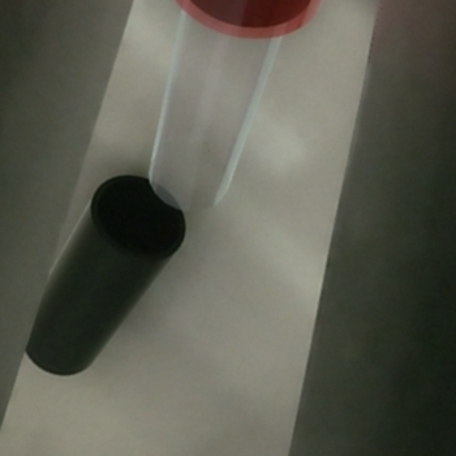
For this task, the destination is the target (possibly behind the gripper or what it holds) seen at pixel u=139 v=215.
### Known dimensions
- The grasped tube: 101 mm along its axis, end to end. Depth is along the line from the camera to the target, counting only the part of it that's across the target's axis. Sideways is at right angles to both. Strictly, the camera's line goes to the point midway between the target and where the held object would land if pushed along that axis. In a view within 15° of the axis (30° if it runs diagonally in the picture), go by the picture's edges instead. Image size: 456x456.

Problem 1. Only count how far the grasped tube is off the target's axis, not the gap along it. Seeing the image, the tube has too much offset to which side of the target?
The right
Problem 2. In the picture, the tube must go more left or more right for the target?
More left
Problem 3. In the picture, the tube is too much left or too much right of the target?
Too much right
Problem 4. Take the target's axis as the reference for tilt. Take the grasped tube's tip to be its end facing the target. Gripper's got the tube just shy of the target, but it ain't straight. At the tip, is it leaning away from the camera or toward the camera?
Away
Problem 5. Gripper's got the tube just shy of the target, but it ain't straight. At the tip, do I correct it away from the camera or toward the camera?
Toward
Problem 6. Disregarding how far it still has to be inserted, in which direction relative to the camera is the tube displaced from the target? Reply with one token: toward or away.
away
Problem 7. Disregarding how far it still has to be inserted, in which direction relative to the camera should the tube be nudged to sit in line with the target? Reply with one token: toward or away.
toward
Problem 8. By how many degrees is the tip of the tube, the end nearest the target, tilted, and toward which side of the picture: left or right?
10° to the right
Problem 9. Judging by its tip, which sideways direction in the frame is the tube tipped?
Right
